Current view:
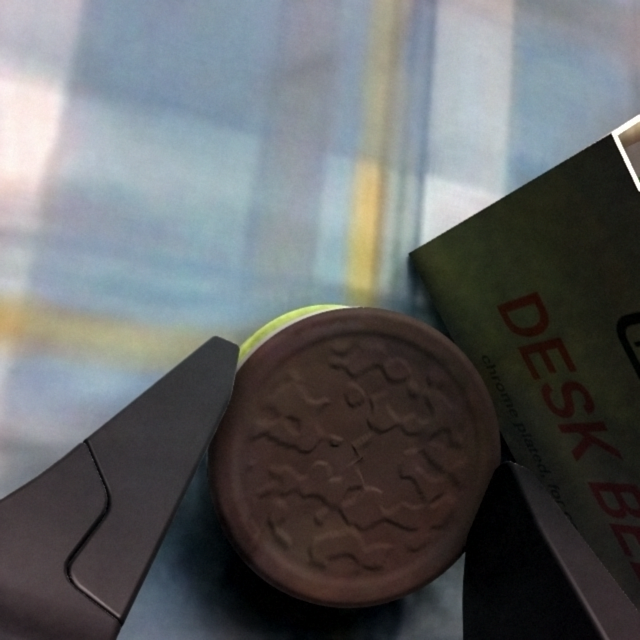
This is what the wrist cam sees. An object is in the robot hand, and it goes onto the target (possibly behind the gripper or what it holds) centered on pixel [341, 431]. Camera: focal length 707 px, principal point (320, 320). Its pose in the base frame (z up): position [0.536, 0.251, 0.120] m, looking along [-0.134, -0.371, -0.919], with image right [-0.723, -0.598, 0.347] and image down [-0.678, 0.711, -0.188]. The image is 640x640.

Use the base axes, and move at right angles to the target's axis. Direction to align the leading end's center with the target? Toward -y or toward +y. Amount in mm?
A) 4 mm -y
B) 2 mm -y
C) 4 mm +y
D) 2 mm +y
A
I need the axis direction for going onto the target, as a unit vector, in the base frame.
[0.00, 0.00, -1.00]
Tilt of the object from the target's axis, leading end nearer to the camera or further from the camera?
Further
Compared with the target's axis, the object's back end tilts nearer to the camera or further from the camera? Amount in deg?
10 degrees nearer
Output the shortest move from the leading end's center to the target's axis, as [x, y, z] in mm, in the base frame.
[-0.1, -4.3, 0.0]
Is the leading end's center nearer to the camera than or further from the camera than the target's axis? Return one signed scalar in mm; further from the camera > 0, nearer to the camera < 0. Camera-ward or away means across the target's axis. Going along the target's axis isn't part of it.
-3
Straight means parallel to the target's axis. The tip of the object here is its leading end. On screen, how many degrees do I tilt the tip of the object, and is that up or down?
12°, down
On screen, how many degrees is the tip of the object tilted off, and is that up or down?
12°, up
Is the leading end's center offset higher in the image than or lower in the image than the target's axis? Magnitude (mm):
3 mm lower
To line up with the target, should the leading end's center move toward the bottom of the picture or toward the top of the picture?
Up
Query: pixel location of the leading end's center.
(350, 449)
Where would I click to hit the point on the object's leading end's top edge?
(345, 306)
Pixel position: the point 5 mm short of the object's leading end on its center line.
(358, 457)
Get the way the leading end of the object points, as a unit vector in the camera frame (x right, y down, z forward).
[-0.19, -0.03, 0.98]
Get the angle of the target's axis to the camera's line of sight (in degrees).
22
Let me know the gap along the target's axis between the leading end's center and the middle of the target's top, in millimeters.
11
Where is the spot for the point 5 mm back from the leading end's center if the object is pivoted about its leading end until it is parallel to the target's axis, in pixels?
(363, 449)
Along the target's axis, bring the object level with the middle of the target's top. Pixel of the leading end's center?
(326, 451)
